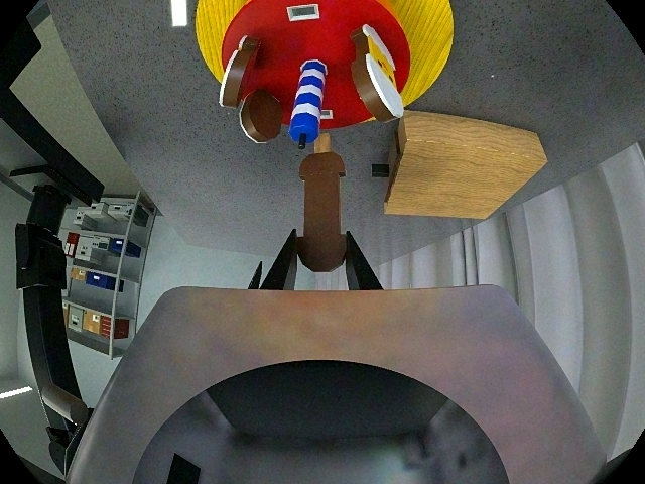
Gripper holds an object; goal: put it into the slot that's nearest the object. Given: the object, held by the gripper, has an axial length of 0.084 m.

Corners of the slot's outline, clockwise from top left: (311, 111), (330, 111), (331, 117), (312, 118)
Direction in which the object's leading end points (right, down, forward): [0.00, -0.98, 0.18]
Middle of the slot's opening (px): (321, 114)

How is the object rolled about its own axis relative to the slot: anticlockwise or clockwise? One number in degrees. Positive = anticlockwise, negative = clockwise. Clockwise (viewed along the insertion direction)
7
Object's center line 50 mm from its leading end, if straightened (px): (316, 205)
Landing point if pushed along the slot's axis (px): (323, 117)

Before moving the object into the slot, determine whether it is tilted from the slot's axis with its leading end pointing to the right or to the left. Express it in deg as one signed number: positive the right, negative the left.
-4
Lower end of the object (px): (322, 133)

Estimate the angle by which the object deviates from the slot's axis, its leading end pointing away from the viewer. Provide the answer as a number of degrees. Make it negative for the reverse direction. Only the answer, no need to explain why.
-7

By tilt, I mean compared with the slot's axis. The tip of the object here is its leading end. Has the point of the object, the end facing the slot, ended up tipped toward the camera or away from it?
Toward the camera

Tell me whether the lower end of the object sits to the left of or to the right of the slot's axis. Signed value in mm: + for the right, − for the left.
1.7

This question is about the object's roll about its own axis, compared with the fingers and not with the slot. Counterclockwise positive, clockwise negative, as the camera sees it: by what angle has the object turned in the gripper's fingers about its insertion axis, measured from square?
14°

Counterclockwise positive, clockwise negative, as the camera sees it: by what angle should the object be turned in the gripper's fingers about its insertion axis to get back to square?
-14°

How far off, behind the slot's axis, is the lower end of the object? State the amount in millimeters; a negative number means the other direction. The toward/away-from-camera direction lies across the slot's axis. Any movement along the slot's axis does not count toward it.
2.2

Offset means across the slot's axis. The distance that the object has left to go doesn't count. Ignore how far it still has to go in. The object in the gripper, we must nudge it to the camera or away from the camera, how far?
To the camera, 2.2 mm.
